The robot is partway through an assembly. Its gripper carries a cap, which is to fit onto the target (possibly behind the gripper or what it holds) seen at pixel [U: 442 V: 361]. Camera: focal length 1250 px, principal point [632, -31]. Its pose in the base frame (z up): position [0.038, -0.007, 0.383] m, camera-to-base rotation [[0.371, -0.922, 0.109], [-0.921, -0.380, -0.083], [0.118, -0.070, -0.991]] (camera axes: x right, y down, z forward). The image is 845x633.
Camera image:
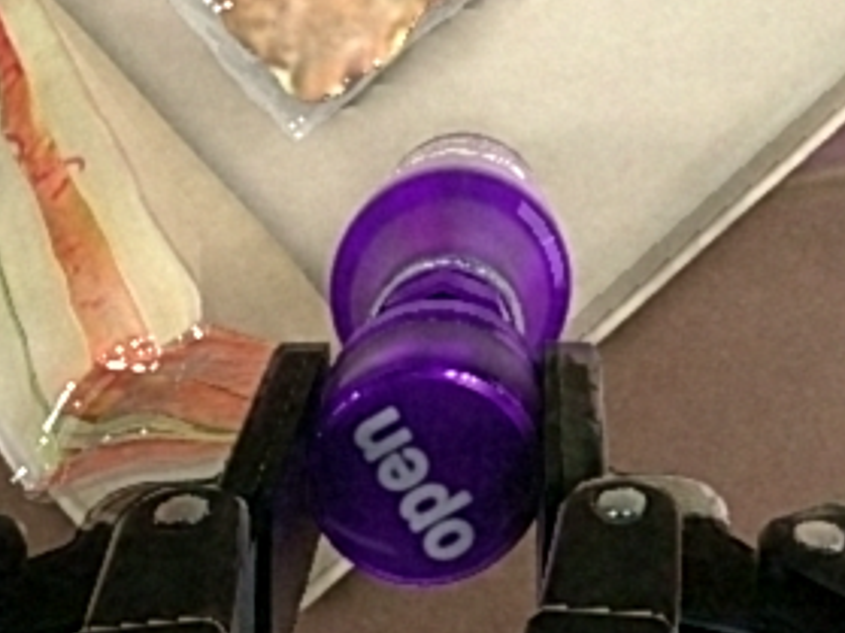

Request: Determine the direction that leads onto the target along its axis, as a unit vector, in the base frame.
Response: [0.00, 0.00, -1.00]
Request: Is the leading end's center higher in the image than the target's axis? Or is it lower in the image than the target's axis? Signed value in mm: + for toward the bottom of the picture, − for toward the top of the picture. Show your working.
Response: Leading end at [437, 408], target at [442, 361]
Gap along the axis ≈ 32.1 mm
Pushed straight on, it lands at [445, 350]
Its miss has a component of 11.0 px toward the top of the picture
Scale that way ≈ 6.64 px/mm
Offset = 11.0 / 6.64 = 1.7 mm
=> -1.7
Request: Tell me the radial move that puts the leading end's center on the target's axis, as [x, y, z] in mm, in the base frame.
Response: [-1.7, -0.2, 0.0]
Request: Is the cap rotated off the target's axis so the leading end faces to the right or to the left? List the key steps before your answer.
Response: Leading end at [437, 408]
10 mm back along its center line: [430, 447]
If it were straight, that would be at [434, 431]
The difference has a component of 3.9 px to the left
At about 8.42 px/mm, that's 3.9 / 8.42 = 0.5 mm
Its tail end leans asin(0.5 / 10) = 3° that way, so its leading end points to the right
=> right
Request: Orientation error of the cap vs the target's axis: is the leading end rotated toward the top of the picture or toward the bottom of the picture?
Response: up
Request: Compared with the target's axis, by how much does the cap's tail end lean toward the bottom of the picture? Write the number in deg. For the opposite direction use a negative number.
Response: 11
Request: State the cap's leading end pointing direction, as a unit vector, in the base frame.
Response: [0.20, 0.03, -0.98]
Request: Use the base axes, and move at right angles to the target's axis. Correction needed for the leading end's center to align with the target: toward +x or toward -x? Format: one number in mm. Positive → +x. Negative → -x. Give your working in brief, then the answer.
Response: Move to the right ≈ -0.5 mm, along [0.37, -0.93, 0.00]
Move toward the bottom of the picture ≈ 1.7 mm, along [-0.93, -0.37, 0.00]
x: -0.5 × 0.37 + 1.7 × -0.93 = -1.8 mm
=> -1.8
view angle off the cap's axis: 27 degrees
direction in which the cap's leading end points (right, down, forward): [-0.07, -0.13, 0.99]
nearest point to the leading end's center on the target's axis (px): [433, 421]
